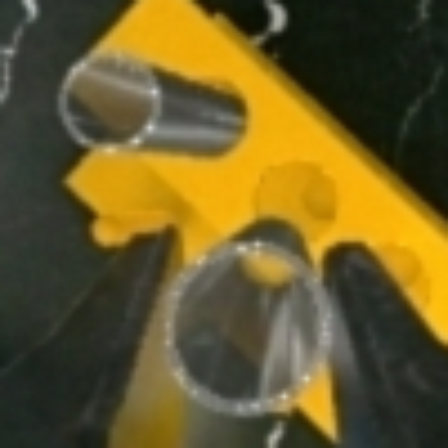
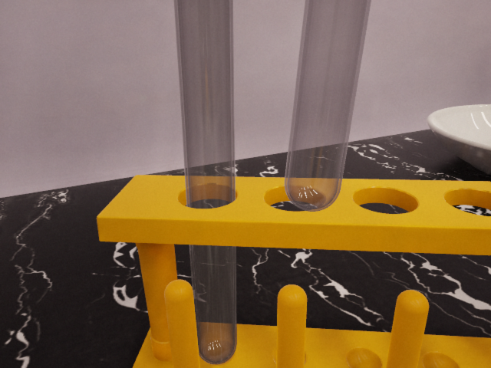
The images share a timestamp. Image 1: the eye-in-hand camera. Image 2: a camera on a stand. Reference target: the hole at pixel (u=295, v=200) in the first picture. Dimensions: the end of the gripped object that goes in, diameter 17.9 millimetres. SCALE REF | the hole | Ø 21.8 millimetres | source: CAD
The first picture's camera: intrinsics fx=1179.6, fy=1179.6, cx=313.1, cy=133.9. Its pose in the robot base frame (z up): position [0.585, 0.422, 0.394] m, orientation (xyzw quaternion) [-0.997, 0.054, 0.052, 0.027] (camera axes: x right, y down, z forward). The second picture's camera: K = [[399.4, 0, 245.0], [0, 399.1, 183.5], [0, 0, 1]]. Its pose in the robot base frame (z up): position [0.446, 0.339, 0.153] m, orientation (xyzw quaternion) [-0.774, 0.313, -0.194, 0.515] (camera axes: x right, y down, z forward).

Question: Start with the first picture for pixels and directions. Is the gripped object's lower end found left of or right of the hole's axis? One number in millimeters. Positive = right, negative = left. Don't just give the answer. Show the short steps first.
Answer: Leading end at (271, 251), hole at (295, 200)
Gap along the axis ≈ 2.0 mm
Pushed straight in, it lands at (272, 250)
Its miss has a component of 22.7 px left
Scale that way ≈ 3.84 px/mm
Offset = 22.7 / 3.84 = 5.9 mm
Answer: -5.9

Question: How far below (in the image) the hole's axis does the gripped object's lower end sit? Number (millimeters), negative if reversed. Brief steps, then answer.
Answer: Leading end at (271, 251), hole at (295, 200)
Gap along the axis ≈ 2.0 mm
Pushed straight in, it lands at (272, 250)
Its miss has a component of 50.7 px down in the image
Scale that way ≈ 3.88 px/mm
Offset = 50.7 / 3.88 = 13.1 mm
Answer: 13.1

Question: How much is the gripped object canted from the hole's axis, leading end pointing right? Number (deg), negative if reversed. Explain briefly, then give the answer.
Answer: Leading end at (271, 251)
50 mm back along its center line: (268, 261)
If it were straight, that would be at (238, 263)
The difference has a component of 29.3 px right
At about 4.62 px/mm, that's 29.3 / 4.62 = 6.3 mm
Its tail end leans asin(6.3 / 50) = 7° that way, so its leading end points left
Answer: -7
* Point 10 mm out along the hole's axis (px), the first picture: (290, 200)
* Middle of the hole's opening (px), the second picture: (294, 197)
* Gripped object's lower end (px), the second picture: (308, 209)
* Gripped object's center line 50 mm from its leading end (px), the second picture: (330, 49)
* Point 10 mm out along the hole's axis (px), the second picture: (295, 171)
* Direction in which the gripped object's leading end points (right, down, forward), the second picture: [-0.08, 0.94, 0.32]
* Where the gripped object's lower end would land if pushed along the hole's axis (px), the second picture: (308, 214)

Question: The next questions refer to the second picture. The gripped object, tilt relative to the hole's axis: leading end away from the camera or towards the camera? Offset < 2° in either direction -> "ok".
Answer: Towards

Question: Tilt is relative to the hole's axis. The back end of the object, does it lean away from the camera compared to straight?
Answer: Yes

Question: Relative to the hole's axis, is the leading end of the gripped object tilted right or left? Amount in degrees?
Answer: Left, 5°

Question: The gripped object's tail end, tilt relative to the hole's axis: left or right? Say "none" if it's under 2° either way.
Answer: Right

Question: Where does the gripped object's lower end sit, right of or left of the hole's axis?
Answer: Right

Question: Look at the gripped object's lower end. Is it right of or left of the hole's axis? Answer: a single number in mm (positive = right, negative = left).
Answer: 5.1
